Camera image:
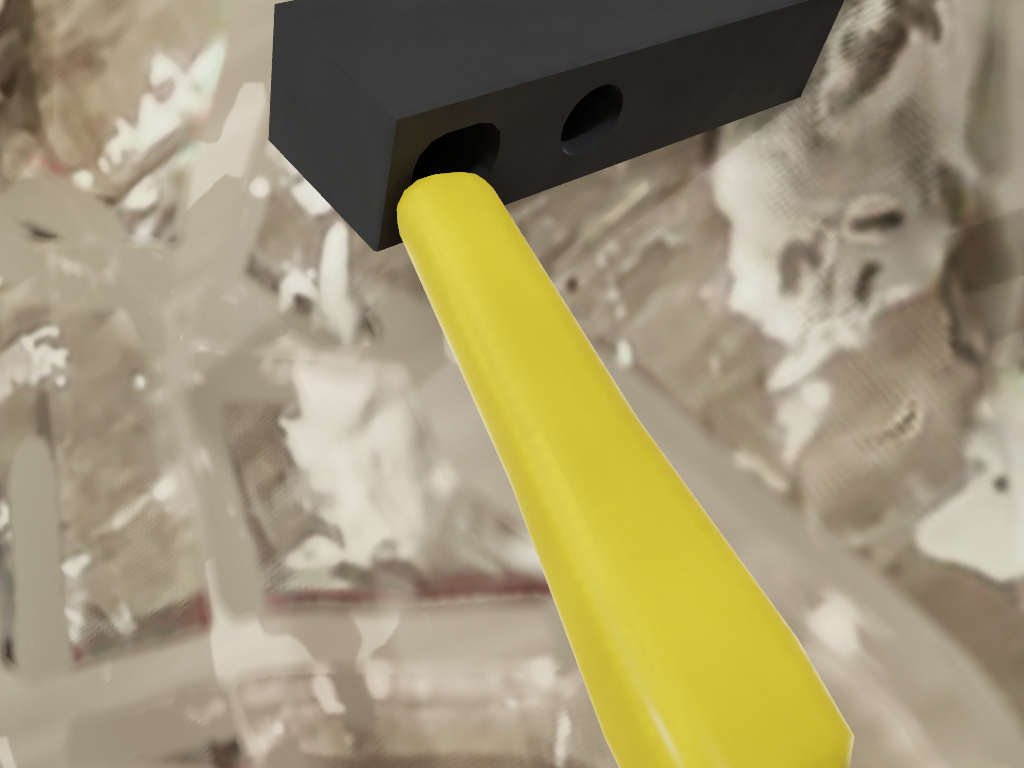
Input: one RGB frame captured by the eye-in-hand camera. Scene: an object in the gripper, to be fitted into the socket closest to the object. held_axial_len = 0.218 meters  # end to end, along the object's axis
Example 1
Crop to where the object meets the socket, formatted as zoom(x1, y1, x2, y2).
zoom(360, 90, 840, 570)
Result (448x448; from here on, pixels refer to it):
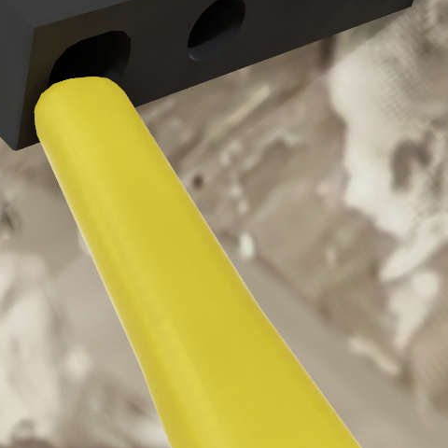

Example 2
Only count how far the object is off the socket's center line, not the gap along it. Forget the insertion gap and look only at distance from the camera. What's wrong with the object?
Too close to the camera.

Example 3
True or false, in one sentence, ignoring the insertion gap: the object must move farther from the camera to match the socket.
True, it must move farther from the camera.

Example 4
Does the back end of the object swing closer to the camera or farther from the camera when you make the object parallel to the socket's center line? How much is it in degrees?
12 degrees farther

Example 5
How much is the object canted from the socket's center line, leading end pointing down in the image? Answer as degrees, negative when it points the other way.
-13

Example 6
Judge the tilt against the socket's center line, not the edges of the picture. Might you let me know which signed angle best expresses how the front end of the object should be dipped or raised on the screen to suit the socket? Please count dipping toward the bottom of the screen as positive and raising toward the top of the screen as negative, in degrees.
+13°

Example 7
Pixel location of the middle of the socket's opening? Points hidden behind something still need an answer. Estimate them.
(89, 70)

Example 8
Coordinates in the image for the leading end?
(76, 104)

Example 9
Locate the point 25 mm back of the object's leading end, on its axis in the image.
(133, 215)

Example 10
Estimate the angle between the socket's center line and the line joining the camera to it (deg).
55

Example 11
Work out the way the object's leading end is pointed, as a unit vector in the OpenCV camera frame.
[-0.37, -0.74, 0.57]

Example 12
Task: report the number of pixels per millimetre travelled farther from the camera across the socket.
3.7

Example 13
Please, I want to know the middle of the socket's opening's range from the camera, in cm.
16.8 cm

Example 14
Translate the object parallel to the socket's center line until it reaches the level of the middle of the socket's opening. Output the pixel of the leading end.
(63, 92)
